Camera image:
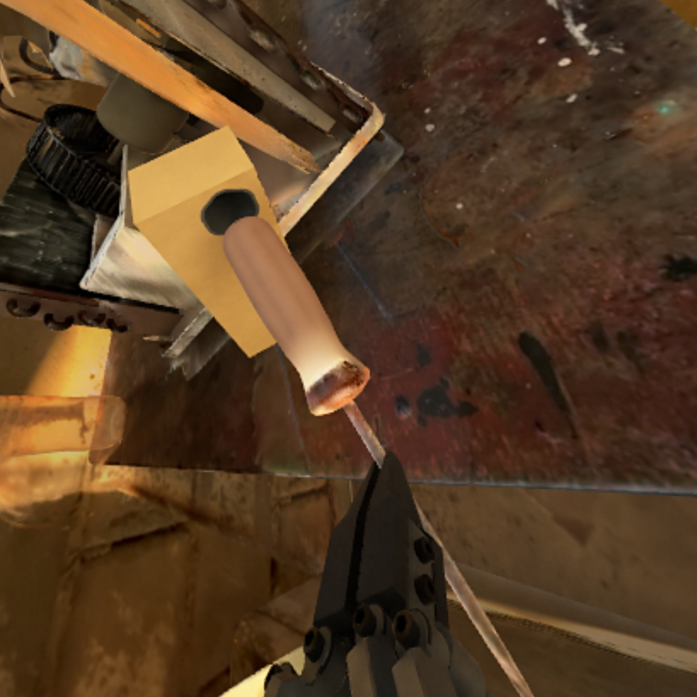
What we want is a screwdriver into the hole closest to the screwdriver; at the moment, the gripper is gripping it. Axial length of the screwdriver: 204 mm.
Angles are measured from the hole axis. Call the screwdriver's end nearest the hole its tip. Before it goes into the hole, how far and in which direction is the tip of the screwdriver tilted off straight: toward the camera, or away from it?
17° toward the camera

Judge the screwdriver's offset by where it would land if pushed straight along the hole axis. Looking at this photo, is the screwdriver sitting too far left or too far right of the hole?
It's sitting too far right.

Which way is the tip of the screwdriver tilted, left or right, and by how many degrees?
Left, 6 degrees

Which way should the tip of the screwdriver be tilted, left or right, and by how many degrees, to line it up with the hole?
Right, 6 degrees
